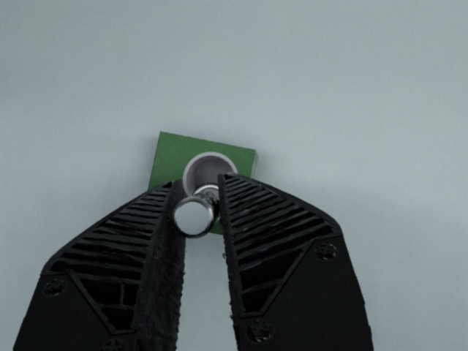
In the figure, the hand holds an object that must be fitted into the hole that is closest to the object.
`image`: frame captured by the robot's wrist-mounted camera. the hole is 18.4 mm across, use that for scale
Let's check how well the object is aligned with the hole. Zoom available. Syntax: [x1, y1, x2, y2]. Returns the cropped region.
[130, 130, 290, 290]
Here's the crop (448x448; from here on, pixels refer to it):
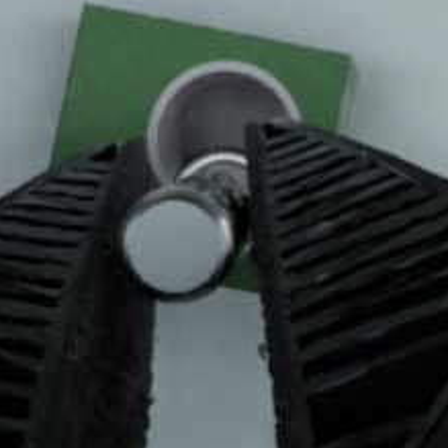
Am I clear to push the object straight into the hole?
No. Swing the object's back end 3° to the left and 4° toward the top of the picture, pivoting on its leading end. Move the object 9 mm toward the top of the picture. Then slide it straight in.
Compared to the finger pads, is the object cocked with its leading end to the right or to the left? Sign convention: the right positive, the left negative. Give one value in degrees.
0
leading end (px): (225, 203)
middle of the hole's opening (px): (224, 139)
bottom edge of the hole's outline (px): (224, 208)
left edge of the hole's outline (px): (156, 139)
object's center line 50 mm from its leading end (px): (184, 238)
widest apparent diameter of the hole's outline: 138 px
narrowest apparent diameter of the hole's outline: 135 px
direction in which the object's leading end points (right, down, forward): [0.03, -0.01, 1.00]
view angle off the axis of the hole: 8°
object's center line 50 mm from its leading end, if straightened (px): (154, 200)
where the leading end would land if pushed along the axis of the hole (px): (228, 203)
